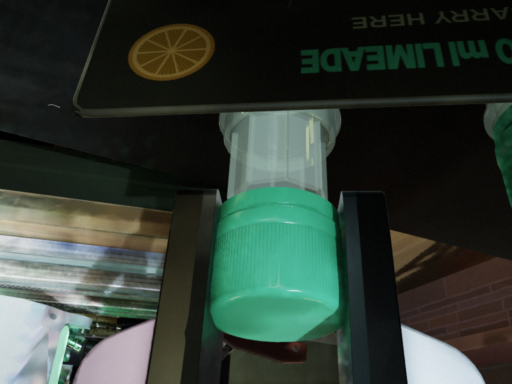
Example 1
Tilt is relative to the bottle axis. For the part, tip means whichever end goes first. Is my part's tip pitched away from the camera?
Yes.
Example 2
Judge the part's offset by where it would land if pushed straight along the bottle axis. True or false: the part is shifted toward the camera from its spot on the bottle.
False
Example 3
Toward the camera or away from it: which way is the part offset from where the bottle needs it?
Away
